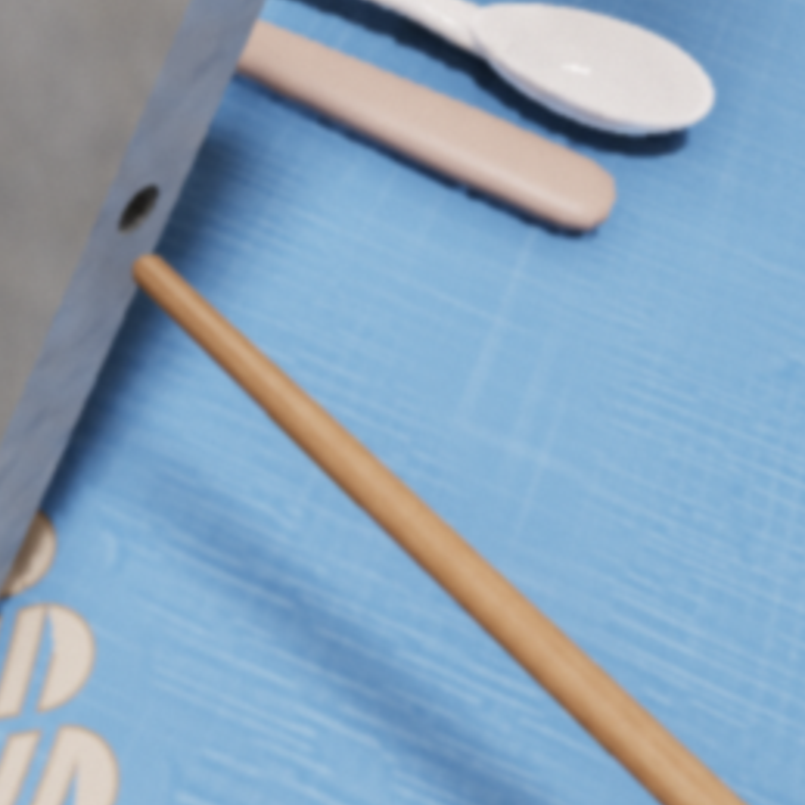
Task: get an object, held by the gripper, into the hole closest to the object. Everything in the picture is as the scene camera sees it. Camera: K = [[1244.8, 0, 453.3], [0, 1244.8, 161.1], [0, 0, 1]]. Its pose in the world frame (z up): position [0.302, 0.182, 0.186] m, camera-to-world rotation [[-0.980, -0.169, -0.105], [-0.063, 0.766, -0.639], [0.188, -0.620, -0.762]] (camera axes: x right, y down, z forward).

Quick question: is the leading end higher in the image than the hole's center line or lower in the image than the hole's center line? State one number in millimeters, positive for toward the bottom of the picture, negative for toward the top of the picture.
5

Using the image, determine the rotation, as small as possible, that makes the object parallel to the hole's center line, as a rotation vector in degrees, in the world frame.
[3, 6, 7]

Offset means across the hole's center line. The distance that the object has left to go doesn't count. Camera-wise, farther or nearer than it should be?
Nearer

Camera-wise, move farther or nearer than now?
Farther

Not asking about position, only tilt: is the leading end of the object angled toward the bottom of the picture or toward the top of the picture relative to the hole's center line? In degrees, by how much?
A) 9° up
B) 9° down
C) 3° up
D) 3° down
A

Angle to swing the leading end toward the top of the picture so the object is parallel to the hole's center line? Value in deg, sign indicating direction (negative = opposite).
-9

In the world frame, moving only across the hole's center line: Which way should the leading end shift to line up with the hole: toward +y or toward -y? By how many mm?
5 mm -y

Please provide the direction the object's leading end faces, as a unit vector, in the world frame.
[0.81, -0.57, 0.12]

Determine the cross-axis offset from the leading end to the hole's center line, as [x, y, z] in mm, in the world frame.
[-2.5, -4.5, 0.2]
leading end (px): (139, 262)
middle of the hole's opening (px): (138, 210)
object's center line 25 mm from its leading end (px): (301, 417)
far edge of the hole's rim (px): (148, 217)
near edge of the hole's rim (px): (128, 202)
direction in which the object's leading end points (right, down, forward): [-0.74, -0.65, 0.19]
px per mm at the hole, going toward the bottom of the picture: 8.9
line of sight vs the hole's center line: 67°
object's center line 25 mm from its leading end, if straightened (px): (322, 387)
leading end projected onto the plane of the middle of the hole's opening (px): (107, 239)
